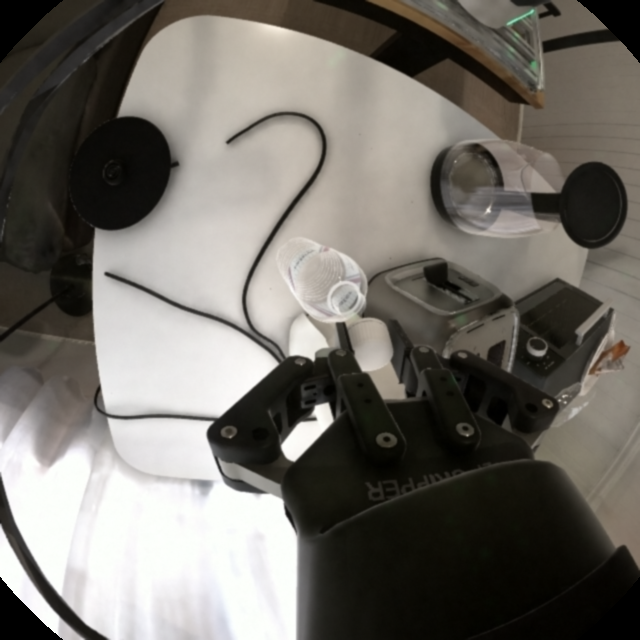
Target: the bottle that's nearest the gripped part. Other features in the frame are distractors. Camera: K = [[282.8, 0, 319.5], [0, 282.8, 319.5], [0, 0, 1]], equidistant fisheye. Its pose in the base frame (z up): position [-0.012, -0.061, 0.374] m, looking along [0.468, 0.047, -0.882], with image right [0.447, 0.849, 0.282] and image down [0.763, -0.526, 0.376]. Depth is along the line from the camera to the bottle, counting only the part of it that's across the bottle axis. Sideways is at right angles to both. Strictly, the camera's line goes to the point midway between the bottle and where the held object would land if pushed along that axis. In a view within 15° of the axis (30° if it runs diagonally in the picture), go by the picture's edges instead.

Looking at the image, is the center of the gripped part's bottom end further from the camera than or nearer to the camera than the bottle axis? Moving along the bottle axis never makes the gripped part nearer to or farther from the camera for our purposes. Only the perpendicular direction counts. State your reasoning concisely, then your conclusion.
Leading end at (365, 334), bottle at (352, 305)
Gap along the axis ≈ 41.6 mm
Pushed straight on, it lands at (341, 311)
Its miss has a component of 4.2 px nearer to the camera
Scale that way ≈ 1.17 px/mm
Offset = 4.2 / 1.17 = 3.6 mm
So: nearer
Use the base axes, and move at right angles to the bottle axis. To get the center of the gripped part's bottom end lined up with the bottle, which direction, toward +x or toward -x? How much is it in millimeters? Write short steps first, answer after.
Move toward the bottom of the picture ≈ -8.3 mm, along [0.30, -0.95, 0.00]
Move further from the camera ≈ 3.6 mm, along [0.95, 0.30, 0.00]
x: -8.3 × 0.3 + 3.6 × 0.95 = 0.9 mm
So: +x, 0.9 mm
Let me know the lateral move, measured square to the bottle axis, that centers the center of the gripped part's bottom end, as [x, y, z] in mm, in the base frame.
[1.0, 9.0, 0.0]
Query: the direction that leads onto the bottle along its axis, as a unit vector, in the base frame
[0.00, 0.00, -1.00]
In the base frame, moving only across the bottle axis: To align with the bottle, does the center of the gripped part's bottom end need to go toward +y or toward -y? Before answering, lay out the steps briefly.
Move toward the bottom of the picture ≈ -8.3 mm, along [0.30, -0.95, 0.00]
Move further from the camera ≈ 3.6 mm, along [0.95, 0.30, 0.00]
y: -8.3 × -0.95 + 3.6 × 0.3 = 9.0 mm
So: +y
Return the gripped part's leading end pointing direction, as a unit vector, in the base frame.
[-0.17, 0.35, -0.92]
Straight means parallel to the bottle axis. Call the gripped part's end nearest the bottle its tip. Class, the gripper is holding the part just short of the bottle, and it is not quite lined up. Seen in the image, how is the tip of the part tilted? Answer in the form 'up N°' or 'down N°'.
up 23°
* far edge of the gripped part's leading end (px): (378, 345)
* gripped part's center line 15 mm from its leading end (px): (369, 353)
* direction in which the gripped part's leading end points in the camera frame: [-0.04, -0.66, 0.75]
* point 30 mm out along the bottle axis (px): (370, 321)
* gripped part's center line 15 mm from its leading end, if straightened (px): (376, 345)
